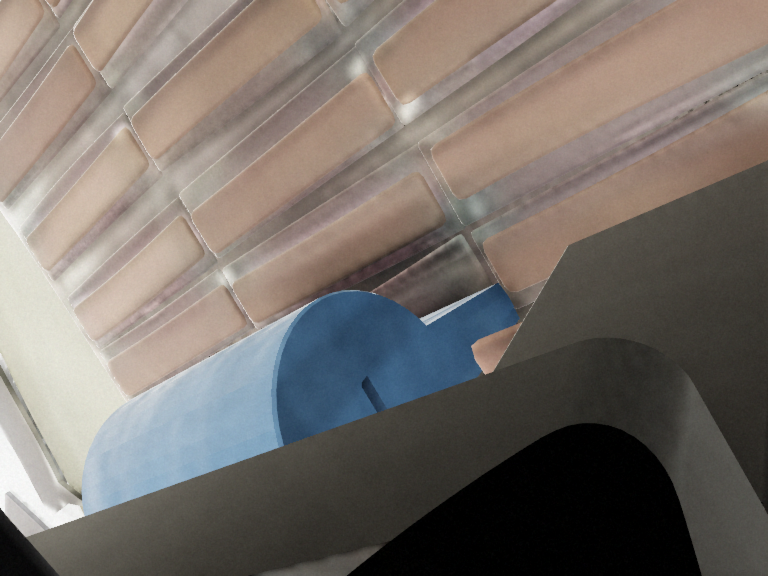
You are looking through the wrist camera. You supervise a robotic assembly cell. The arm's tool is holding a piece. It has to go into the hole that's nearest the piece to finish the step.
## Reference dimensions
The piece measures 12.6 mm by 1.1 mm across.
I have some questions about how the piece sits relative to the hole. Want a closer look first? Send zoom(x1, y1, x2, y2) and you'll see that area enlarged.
zoom(310, 260, 580, 530)
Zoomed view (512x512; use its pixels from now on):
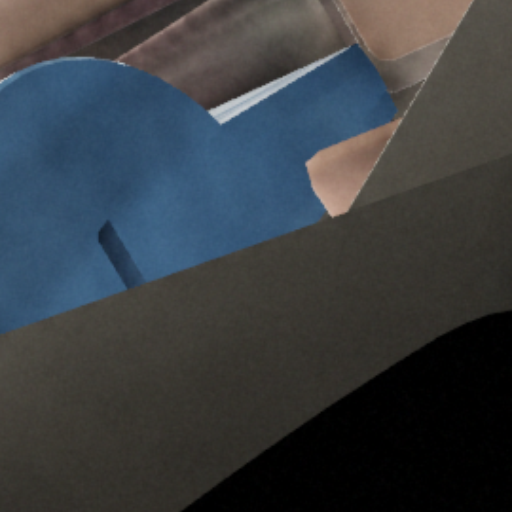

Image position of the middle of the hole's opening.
[143, 296]

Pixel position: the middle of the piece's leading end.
[339, 230]

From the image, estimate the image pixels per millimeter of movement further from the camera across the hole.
8.6

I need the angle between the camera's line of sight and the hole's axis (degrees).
45

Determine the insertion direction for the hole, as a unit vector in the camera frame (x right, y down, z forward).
[-0.67, 0.34, 0.66]

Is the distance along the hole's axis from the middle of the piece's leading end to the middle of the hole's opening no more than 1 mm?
No

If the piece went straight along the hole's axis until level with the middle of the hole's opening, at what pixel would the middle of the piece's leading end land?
[128, 306]

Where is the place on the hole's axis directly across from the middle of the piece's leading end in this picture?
[354, 221]

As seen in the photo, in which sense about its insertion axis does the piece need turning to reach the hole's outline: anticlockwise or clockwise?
clockwise

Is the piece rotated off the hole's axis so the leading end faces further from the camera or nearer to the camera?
Nearer

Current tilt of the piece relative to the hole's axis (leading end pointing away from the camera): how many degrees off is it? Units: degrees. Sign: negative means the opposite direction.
-9

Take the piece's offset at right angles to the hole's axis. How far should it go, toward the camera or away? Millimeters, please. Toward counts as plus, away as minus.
-2 mm

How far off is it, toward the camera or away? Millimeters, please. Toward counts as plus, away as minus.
+2 mm
